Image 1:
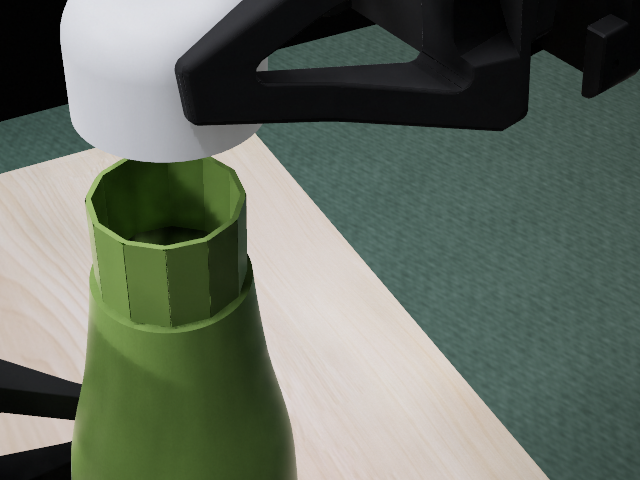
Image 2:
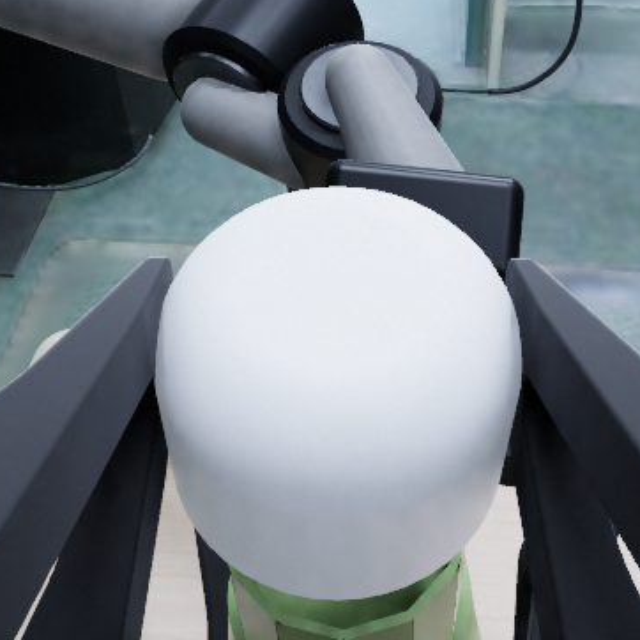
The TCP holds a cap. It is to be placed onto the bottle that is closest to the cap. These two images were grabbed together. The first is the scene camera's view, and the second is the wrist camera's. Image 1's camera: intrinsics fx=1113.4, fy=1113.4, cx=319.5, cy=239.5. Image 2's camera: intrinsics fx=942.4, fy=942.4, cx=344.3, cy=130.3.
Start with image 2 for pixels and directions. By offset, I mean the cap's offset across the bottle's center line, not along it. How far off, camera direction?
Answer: 2.3 mm too close to the camera.
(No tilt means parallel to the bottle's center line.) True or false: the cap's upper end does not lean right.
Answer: false
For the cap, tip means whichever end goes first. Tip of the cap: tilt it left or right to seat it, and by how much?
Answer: Right by 3°
